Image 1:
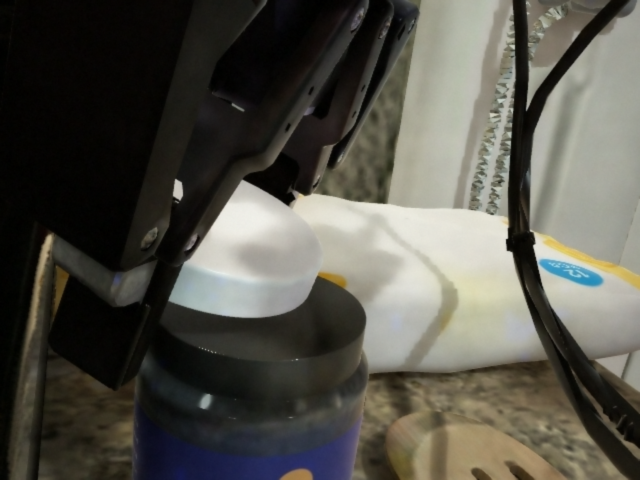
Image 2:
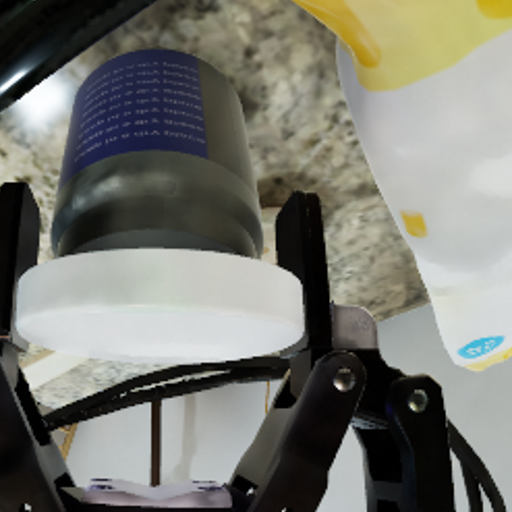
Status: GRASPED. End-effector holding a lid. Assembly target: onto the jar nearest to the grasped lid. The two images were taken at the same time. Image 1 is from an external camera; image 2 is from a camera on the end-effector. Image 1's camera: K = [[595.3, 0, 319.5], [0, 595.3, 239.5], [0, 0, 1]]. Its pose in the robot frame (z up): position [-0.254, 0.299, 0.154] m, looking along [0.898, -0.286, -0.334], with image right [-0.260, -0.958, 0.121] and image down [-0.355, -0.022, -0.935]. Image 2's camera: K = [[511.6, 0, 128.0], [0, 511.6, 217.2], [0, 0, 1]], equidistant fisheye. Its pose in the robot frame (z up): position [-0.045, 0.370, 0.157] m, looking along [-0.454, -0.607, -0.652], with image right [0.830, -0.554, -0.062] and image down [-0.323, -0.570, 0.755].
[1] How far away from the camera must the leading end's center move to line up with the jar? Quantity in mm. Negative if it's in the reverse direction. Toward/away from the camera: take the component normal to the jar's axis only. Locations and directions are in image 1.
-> -8
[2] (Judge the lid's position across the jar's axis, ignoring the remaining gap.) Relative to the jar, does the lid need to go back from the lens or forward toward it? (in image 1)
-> Forward toward the lens, 8 mm.
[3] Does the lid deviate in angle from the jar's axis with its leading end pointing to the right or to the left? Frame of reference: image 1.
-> Left
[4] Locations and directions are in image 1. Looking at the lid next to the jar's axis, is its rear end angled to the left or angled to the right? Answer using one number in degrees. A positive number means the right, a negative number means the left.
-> 15.5
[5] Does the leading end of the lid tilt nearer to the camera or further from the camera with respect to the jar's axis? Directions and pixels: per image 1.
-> Further
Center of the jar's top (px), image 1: (260, 302)
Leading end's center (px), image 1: (200, 244)
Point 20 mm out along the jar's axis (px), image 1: (267, 234)
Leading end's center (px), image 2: (159, 297)
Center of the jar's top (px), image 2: (156, 296)
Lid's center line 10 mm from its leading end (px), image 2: (158, 339)
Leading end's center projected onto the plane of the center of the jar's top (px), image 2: (161, 254)
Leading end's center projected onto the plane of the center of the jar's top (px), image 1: (197, 285)
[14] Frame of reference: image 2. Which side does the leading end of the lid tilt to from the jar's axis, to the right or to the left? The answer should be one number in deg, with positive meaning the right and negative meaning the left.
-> -0.7
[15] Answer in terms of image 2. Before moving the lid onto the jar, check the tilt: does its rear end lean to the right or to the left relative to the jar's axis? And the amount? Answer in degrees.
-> Right, 0.7°
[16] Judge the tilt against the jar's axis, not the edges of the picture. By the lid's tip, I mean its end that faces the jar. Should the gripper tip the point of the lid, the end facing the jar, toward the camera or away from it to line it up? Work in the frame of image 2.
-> Away from it
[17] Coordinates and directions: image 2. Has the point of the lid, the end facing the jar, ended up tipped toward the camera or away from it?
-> Toward the camera
